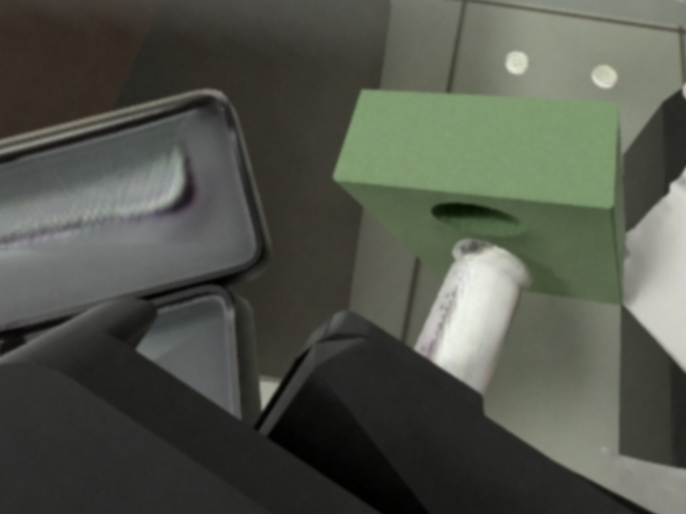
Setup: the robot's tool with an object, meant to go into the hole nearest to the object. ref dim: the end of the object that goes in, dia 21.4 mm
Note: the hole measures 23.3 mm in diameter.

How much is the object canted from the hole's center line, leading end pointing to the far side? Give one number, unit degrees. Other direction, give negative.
3

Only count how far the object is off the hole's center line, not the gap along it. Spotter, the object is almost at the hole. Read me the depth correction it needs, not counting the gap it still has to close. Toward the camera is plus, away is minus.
+14.3 mm

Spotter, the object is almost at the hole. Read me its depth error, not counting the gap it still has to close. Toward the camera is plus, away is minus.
-14.3 mm

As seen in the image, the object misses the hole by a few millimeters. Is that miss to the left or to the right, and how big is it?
To the right, 5.9 mm

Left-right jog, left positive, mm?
5.9 mm

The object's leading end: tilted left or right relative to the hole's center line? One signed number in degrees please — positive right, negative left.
13

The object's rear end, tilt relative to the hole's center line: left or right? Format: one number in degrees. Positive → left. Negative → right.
13
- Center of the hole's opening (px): [477, 220]
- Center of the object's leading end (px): [495, 258]
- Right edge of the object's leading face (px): [534, 276]
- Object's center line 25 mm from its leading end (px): [456, 358]
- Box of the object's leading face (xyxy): [457, 237, 534, 279]
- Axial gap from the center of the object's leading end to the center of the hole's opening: 4.7 mm
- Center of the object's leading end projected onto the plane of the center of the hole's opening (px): [498, 240]
